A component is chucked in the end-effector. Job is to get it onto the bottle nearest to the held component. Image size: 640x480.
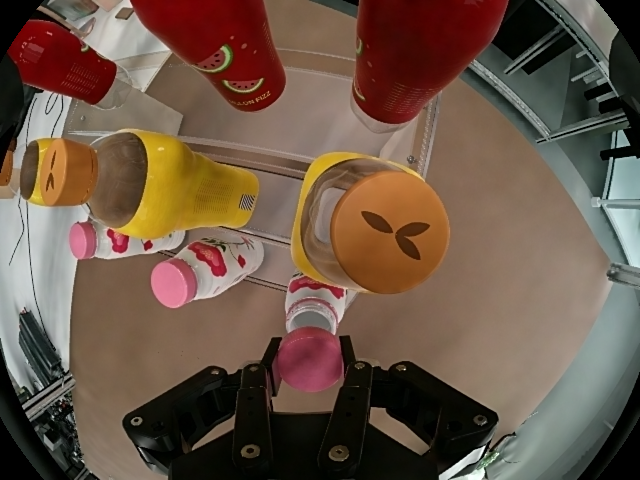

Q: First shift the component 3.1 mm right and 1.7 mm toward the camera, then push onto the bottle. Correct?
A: No. That move goes the wrong way. Swing the component's tail end 5 degrees away from the camera, pivoting on its leading end. Move the component 3.1 mm left and 1.7 mm toward the camera. Then slide it straight on.
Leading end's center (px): (310, 356)
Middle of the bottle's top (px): (310, 330)
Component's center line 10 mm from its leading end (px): (309, 364)
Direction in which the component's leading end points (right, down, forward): [0.01, -0.01, 1.00]
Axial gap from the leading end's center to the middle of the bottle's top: 33.1 mm
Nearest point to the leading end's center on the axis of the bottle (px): (306, 353)
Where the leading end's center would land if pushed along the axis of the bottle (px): (314, 333)
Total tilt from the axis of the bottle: 6 degrees
